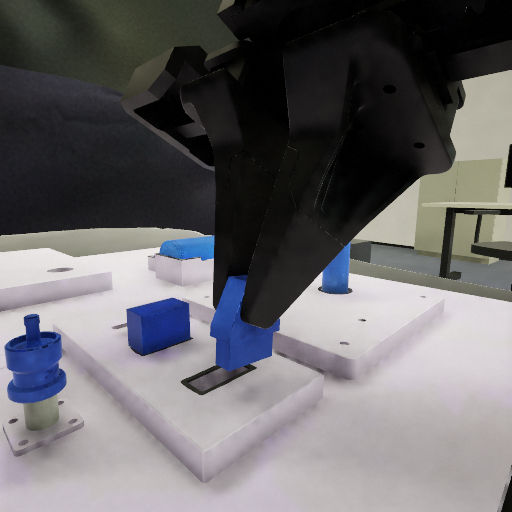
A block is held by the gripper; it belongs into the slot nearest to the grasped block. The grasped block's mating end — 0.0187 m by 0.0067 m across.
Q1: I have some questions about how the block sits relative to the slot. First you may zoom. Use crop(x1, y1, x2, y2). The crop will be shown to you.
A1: crop(160, 230, 380, 450)
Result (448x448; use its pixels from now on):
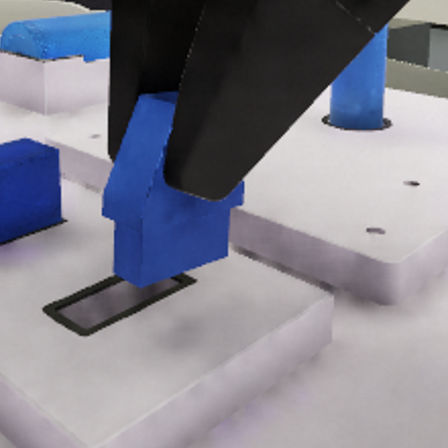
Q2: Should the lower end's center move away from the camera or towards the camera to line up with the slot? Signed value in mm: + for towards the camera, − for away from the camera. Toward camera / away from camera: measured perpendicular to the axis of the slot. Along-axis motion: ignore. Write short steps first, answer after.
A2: Lower end at [172, 264], slot at [121, 294]
Gap along the axis ≈ 7.6 mm
Pushed straight in, it lands at [172, 309]
Its miss has a component of 17.1 px towards the camera
Scale that way ≈ 3.29 px/mm
Offset = 17.1 / 3.29 = 5.2 mm
Final answer: -5.2
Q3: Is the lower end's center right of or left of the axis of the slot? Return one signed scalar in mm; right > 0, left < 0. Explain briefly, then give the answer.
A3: Lower end at [172, 264], slot at [121, 294]
Gap along the axis ≈ 7.6 mm
Pushed straight in, it lands at [172, 309]
Its miss has a component of 50.8 px right
Scale that way ≈ 6.27 px/mm
Offset = 50.8 / 6.27 = 8.1 mm
Final answer: 8.1
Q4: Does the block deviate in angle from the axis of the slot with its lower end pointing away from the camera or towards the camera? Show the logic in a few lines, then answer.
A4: Lower end at [172, 264]
10 mm back along its center line: [175, 201]
If it were straight, that would be at [172, 203]
The difference has a component of 1.6 px away from the camera
At about 2.55 px/mm, that's 1.6 / 2.55 = 0.6 mm
Its tail end leans asin(0.6 / 10) = 3° that way, so its lower end points towards the camera
Final answer: Towards
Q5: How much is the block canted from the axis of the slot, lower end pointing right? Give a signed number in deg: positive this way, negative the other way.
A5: -3
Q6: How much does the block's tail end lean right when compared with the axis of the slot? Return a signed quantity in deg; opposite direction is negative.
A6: 3
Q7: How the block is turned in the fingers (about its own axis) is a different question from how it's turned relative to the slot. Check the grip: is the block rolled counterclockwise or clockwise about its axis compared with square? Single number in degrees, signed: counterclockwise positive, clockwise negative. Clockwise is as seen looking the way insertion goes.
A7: 0
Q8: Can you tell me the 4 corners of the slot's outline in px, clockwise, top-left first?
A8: [52, 308], [151, 264], [185, 281], [85, 330]
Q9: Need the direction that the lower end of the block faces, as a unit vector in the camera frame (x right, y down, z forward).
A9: [-0.05, 0.99, 0.11]
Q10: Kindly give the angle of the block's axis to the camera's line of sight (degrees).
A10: 67°
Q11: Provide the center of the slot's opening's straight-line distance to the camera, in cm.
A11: 12.1 cm
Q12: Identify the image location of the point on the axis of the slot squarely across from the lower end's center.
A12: [120, 250]
